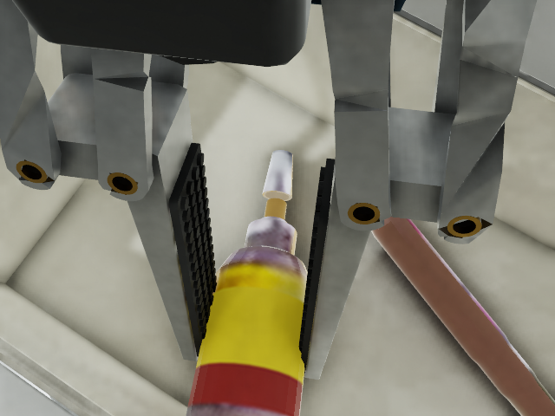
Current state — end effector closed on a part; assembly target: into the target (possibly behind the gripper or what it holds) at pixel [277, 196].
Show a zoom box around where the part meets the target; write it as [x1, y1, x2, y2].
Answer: [220, 180, 330, 290]
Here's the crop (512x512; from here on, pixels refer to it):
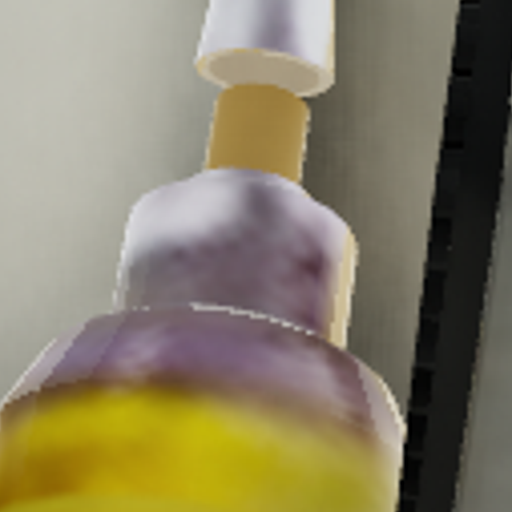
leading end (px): (262, 108)
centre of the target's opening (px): (264, 73)
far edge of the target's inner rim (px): (261, 91)
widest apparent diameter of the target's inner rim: 113 px
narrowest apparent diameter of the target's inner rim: 37 px
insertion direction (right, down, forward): [0.13, -0.94, 0.31]
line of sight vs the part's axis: 57.7°
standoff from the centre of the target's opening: 1.6 mm
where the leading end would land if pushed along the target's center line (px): (264, 90)
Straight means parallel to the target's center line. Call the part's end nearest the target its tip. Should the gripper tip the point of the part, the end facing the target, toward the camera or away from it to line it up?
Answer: Toward the camera
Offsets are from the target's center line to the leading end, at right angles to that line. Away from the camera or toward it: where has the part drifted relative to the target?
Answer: Away from it
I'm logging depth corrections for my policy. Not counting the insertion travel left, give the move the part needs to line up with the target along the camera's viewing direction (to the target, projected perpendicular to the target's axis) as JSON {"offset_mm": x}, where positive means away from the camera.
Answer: {"offset_mm": -3.9}
